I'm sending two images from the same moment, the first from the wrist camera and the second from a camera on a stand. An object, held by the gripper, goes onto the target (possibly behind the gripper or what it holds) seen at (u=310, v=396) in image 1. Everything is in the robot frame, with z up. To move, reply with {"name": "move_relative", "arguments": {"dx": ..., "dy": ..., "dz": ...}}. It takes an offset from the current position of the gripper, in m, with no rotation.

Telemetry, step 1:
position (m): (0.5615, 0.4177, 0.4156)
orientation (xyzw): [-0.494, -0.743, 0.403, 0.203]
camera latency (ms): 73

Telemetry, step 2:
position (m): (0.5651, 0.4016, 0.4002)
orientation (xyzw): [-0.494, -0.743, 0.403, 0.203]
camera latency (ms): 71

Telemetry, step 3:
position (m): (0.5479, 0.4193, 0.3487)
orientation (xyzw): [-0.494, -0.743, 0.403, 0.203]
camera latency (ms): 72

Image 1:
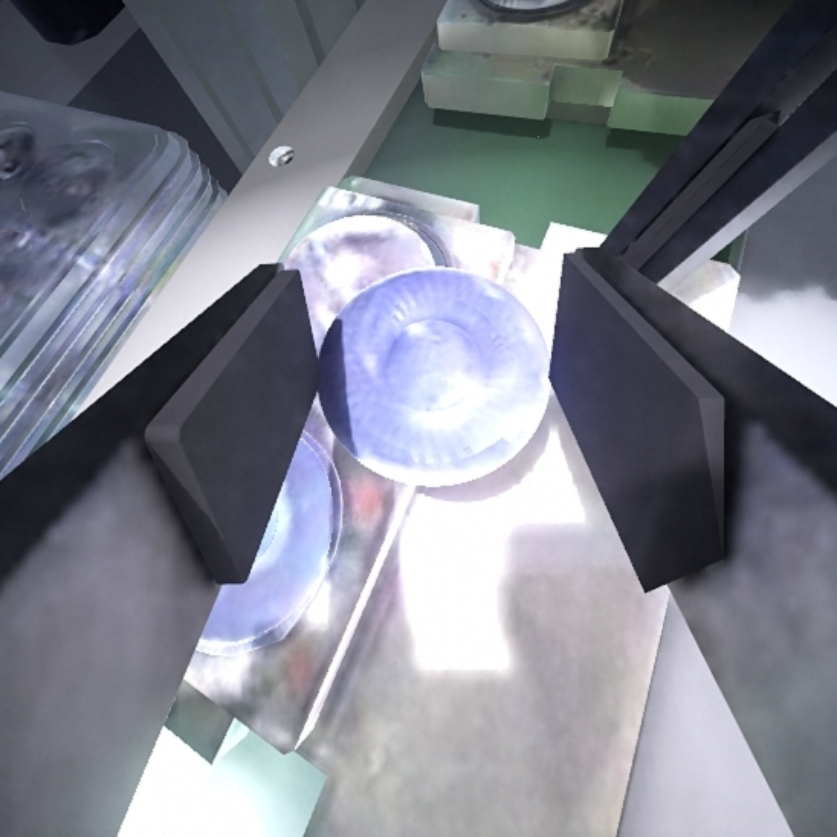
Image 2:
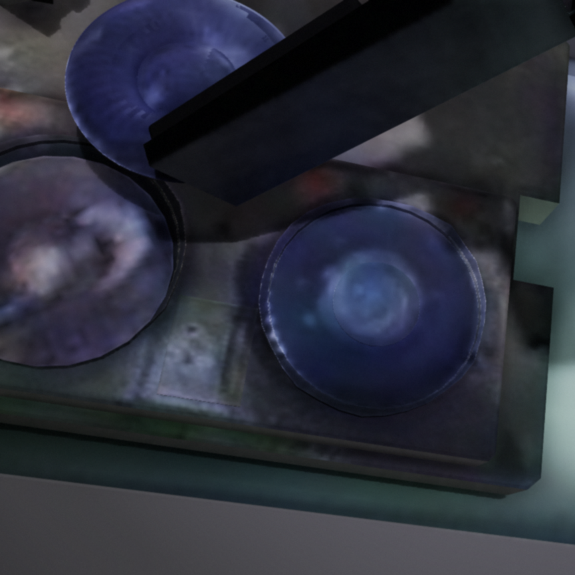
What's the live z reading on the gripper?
0.3487
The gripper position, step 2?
(0.5651, 0.4016, 0.4002)
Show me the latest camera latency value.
72 ms
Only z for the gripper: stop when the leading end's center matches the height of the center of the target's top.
{"name": "move_relative", "arguments": {"dx": 0.0000, "dy": 0.0000, "dz": -0.0194}}
